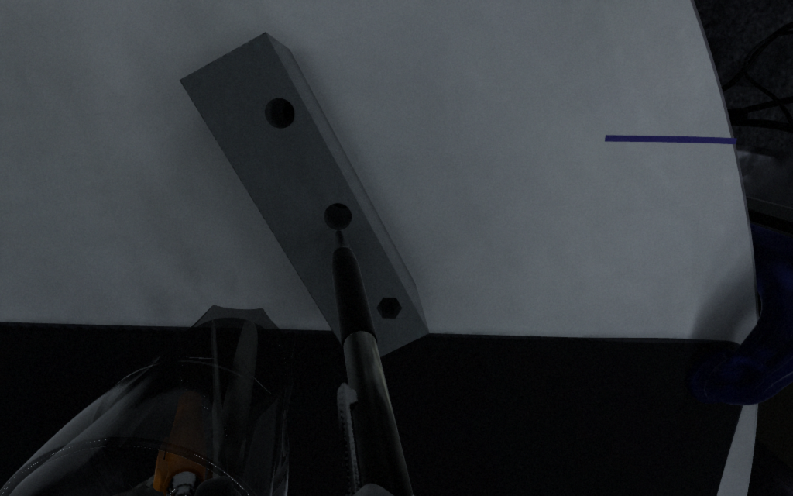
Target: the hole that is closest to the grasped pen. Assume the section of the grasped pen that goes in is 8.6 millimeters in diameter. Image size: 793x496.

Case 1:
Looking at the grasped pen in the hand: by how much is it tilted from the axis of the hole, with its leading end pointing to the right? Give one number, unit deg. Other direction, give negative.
-7
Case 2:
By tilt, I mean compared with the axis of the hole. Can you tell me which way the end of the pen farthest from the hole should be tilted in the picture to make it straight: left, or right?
Left
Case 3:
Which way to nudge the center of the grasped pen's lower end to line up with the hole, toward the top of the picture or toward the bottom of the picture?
up
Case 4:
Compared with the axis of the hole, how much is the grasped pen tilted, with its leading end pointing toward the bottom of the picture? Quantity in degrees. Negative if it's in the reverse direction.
-9
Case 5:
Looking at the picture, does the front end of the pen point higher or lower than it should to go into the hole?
higher
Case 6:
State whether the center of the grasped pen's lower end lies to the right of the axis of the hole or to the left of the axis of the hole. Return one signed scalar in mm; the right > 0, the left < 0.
0
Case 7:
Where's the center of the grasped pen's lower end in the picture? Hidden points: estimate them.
(338,233)
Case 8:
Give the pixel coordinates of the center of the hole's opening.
(337,216)
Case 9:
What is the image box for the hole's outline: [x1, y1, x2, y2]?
[324, 203, 351, 230]
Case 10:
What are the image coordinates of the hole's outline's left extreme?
(324,216)
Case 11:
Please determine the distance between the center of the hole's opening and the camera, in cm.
18.2 cm
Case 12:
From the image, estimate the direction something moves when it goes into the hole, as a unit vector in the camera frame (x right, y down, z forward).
[-0.06, -0.28, 0.96]
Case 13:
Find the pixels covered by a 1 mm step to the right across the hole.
2.8
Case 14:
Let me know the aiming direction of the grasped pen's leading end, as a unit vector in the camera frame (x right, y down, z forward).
[-0.18, -0.42, 0.89]
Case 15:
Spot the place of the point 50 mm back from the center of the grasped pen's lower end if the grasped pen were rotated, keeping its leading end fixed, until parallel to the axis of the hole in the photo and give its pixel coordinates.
(328,280)
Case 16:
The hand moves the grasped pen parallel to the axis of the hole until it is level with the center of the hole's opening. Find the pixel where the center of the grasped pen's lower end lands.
(339,230)
